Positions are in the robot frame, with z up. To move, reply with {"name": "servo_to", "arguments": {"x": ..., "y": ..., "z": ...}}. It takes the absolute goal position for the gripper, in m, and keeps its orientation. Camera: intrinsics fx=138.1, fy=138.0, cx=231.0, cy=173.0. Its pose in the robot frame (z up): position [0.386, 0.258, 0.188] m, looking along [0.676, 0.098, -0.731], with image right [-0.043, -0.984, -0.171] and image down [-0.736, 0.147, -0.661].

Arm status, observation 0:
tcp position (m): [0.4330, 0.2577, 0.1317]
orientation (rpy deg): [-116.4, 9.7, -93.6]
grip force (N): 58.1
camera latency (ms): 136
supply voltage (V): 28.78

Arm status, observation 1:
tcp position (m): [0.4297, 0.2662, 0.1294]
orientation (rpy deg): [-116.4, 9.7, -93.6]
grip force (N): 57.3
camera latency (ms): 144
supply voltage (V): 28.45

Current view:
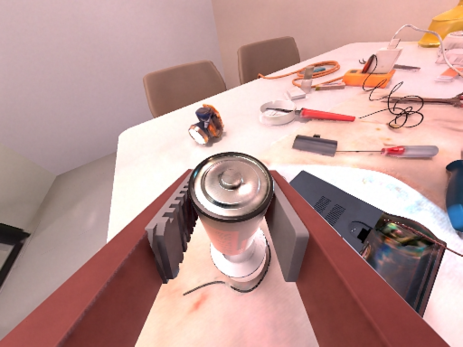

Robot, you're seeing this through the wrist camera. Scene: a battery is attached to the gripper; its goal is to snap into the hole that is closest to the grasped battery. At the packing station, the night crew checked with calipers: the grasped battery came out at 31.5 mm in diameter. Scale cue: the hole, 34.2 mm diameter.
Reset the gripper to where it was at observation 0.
{"name": "servo_to", "arguments": {"x": 0.4330, "y": 0.2577, "z": 0.1317}}
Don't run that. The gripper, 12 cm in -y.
{"name": "servo_to", "arguments": {"x": 0.4297, "y": 0.1462, "z": 0.1294}}
